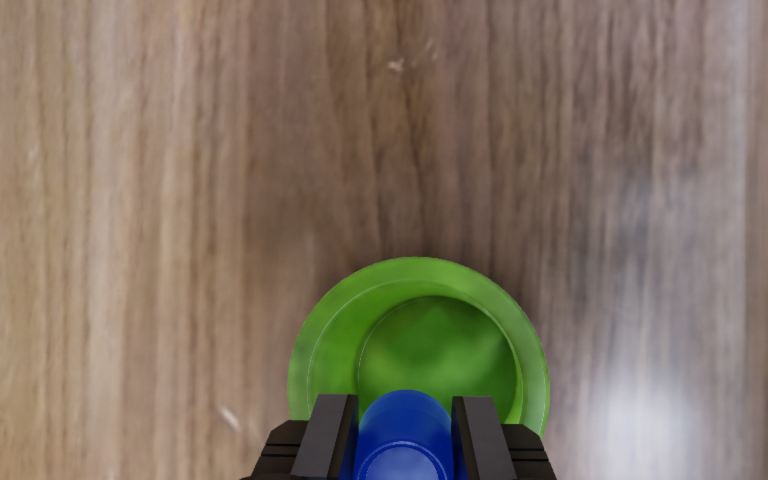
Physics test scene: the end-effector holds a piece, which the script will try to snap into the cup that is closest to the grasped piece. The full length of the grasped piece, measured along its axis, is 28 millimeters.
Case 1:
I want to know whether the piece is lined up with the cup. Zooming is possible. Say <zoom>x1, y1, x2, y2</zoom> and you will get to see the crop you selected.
<zoom>210, 80, 610, 480</zoom>
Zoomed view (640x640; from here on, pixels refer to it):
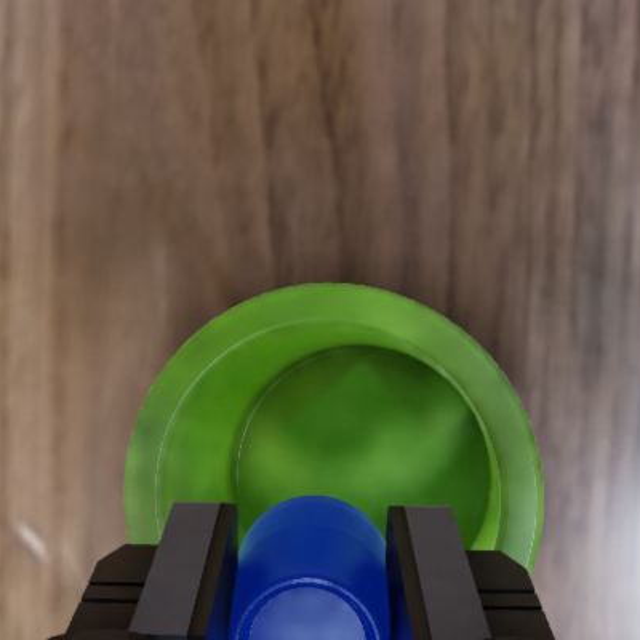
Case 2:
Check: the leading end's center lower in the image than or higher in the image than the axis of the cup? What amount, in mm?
8.7 mm lower
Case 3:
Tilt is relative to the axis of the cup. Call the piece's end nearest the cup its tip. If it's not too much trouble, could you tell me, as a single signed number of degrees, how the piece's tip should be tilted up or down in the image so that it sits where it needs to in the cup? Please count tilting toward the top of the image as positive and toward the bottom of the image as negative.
-8.4°
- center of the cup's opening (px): (327, 495)
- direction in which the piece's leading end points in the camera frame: [0.05, -0.07, 1.00]
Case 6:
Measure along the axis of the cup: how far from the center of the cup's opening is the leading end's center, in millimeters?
Unclear from nearly end-on: probably 0 to 8 mm. A look from the side would settle it.
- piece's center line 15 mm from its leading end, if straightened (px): (293, 590)
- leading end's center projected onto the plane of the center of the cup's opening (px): (317, 567)
